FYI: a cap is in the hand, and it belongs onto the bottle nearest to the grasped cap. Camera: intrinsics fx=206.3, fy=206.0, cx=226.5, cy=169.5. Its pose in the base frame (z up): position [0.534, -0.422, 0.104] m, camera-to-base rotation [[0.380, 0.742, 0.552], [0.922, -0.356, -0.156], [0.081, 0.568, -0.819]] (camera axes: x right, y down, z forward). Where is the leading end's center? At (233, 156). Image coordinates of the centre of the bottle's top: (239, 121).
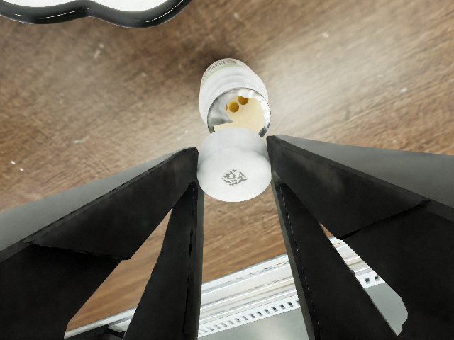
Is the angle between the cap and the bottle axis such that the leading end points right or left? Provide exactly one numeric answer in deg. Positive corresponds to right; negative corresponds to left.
+5

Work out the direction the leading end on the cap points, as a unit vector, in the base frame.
[-0.09, 0.10, -0.99]

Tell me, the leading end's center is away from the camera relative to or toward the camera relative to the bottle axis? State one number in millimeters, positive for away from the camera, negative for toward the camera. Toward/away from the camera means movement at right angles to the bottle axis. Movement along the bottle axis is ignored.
+12

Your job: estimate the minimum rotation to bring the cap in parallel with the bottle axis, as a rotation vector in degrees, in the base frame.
[-6, -5, 0]

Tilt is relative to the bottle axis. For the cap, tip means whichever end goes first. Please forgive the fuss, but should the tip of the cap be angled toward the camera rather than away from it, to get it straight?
No

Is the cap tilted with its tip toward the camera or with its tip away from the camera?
It's tilted 6° with its tip toward the camera.

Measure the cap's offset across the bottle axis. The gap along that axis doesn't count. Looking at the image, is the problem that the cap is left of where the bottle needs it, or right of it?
It's left of it.

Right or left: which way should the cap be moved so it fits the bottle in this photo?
right

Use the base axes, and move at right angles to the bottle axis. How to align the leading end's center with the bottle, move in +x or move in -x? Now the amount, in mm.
-x, 11 mm
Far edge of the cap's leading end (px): (240, 180)
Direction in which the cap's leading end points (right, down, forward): [-0.02, -0.66, 0.75]
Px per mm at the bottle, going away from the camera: 2.7
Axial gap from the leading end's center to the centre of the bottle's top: 2 mm
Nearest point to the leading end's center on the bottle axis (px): (240, 123)
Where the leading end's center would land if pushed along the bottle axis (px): (232, 153)
